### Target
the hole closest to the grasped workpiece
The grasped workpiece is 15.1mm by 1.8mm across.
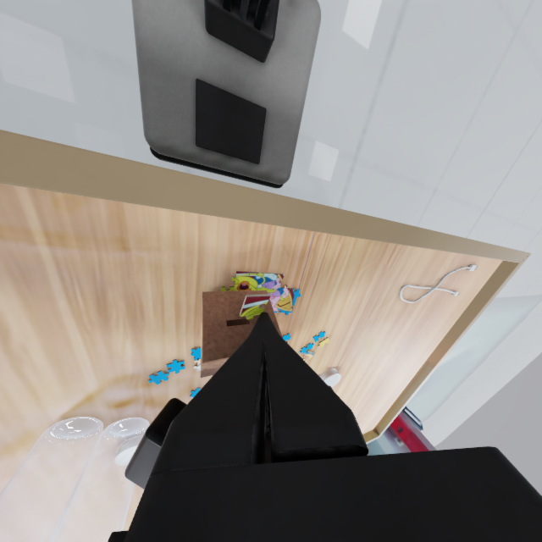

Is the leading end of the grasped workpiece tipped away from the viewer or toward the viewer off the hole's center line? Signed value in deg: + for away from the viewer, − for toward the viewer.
-0.7

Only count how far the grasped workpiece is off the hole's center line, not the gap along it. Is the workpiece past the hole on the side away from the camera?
No

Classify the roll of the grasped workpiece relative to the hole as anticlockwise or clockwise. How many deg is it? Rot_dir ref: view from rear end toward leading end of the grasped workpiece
0.2° anticlockwise

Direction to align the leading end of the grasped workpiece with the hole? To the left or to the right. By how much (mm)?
6.5 mm left

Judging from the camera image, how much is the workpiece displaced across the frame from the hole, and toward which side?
6.5 mm toward the right

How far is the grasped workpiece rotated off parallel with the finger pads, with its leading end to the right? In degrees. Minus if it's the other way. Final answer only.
-18.3
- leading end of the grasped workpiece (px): [249, 318]
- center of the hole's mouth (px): [238, 322]
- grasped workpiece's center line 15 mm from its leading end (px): [254, 305]
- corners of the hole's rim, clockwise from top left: [226, 320], [248, 318], [250, 323], [226, 326]
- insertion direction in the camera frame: [-0.31, 0.72, 0.62]
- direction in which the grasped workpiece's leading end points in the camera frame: [-0.31, 0.73, 0.61]
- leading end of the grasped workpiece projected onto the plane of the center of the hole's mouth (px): [242, 333]
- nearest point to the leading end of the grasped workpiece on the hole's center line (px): [243, 306]
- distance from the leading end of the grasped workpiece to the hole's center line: 10.0 mm
